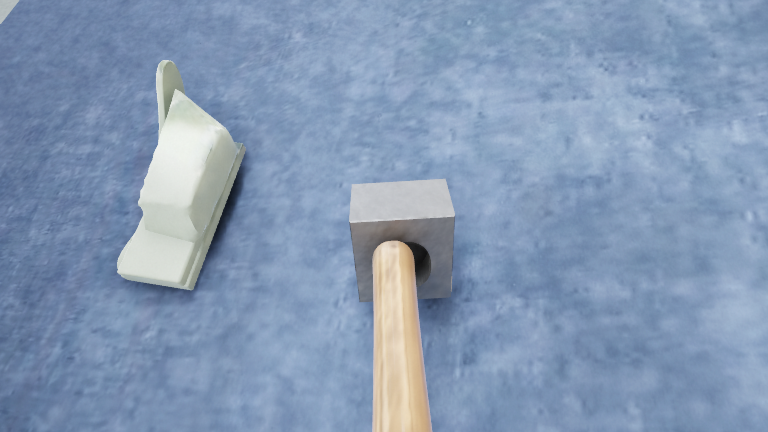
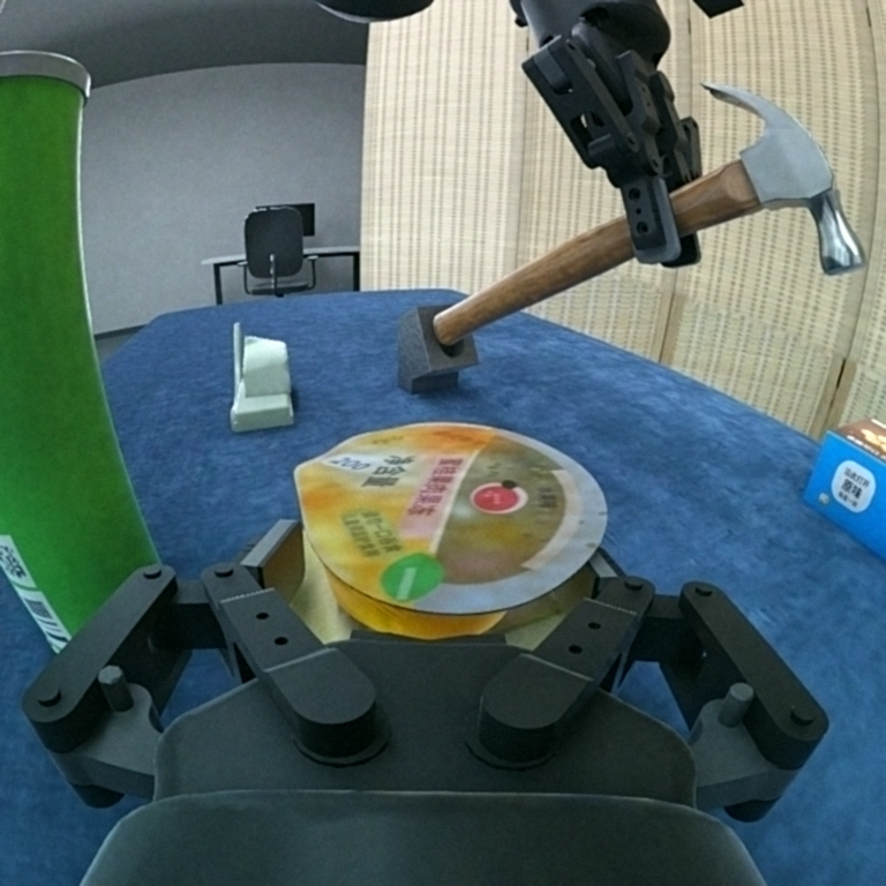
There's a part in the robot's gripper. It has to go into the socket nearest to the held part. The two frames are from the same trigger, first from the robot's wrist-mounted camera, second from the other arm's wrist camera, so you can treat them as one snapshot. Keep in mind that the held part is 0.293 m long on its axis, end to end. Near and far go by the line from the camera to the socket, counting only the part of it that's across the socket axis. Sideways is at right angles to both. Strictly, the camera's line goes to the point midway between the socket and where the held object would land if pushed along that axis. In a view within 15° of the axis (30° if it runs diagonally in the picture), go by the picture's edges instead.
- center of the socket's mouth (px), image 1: (406, 266)
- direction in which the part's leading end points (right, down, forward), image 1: [-0.02, -0.57, 0.82]
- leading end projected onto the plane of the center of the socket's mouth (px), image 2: (442, 330)
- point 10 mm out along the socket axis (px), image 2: (457, 335)
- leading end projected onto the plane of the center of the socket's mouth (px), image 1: (393, 256)
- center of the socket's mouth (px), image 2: (450, 338)
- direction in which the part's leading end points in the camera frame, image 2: [-0.51, 0.07, 0.86]
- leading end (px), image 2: (444, 329)

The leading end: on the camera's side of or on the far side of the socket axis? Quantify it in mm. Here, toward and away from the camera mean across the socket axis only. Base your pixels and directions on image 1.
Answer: camera's side, 7.5 mm

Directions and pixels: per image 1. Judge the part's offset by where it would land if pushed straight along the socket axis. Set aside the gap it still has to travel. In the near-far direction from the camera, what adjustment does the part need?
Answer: Move it farther from the camera.

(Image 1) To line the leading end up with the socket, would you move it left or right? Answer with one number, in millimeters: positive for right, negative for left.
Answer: +6.1

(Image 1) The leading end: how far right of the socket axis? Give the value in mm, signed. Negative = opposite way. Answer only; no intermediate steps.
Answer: -6.1
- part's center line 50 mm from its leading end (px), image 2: (479, 310)
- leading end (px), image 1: (393, 260)
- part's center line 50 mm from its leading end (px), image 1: (397, 343)

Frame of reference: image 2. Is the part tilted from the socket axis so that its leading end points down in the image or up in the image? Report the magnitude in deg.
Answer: down, 0.7 degrees

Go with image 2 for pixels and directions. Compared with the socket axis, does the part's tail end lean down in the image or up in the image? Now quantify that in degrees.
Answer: up, 0.7 degrees
